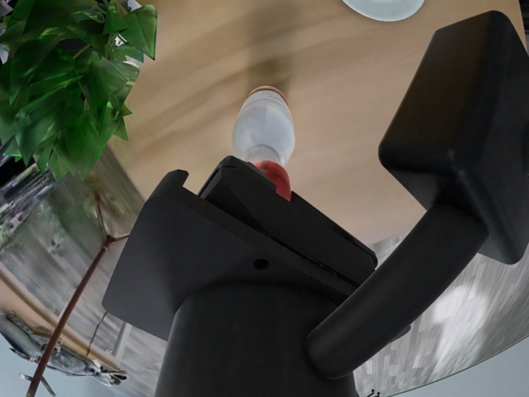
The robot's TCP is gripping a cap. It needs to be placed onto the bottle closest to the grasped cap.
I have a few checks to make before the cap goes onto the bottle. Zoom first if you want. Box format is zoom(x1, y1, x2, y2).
zoom(220, 110, 320, 210)
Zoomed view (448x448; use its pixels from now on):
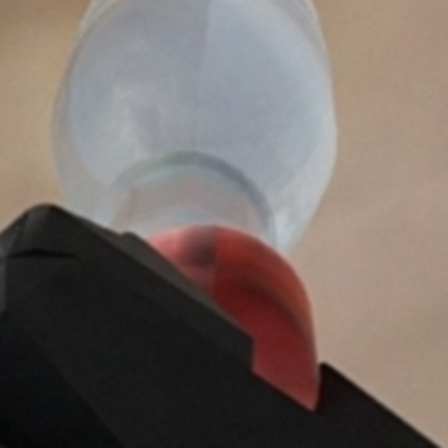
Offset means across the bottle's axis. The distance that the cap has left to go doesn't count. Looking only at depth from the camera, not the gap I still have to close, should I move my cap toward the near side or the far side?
Toward the far side.
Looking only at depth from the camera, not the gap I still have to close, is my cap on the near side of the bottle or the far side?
It's on the near side.
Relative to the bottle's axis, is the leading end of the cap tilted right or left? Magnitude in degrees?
0°
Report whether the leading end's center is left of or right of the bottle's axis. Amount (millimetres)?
Right, 4 mm
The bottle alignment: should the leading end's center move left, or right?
Left
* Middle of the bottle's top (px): (179,278)
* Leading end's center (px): (202,329)
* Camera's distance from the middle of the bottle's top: 19.3 cm
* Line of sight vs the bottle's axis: 27°
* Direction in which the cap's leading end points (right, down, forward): [0.02, -0.54, 0.84]
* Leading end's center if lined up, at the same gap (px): (174,350)
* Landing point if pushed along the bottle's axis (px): (204,259)
